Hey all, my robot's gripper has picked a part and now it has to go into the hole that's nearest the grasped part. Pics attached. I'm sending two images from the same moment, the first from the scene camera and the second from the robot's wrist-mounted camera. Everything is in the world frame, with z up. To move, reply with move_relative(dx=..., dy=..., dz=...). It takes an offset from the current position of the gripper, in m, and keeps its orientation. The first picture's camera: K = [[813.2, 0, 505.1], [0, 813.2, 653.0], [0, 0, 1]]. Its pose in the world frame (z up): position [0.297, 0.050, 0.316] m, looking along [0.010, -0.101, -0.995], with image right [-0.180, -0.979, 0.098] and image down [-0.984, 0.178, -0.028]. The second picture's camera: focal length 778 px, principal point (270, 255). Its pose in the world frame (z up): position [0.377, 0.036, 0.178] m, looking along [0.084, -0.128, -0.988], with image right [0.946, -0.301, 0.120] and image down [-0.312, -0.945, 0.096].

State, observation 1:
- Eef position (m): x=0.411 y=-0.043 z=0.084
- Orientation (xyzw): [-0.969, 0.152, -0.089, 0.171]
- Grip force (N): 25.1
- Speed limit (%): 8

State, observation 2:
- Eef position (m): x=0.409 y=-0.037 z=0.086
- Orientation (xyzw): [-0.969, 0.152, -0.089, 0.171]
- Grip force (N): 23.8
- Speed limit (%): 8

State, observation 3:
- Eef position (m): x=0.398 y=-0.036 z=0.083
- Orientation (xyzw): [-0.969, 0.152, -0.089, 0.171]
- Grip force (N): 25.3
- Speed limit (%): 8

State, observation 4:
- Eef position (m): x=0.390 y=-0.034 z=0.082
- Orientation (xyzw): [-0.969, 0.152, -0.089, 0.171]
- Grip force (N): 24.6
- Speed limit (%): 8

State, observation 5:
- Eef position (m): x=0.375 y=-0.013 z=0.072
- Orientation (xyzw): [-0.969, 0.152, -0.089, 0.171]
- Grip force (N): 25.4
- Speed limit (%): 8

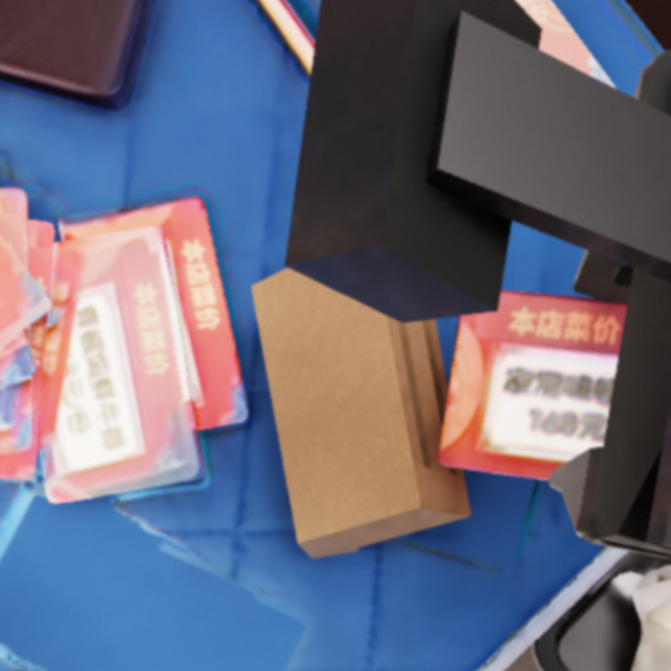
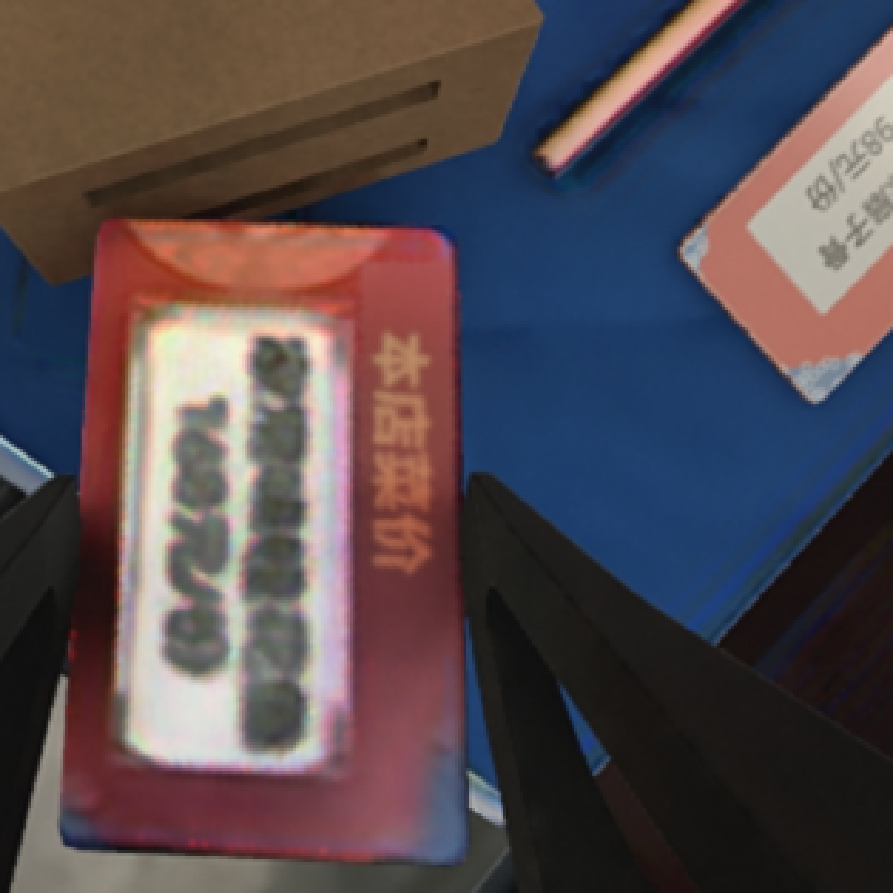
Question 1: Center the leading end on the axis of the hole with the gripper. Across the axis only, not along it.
move_relative(dx=0.002, dy=0.002, dz=0.003)
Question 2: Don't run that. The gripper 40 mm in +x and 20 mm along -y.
move_relative(dx=0.040, dy=-0.020, dz=0.000)
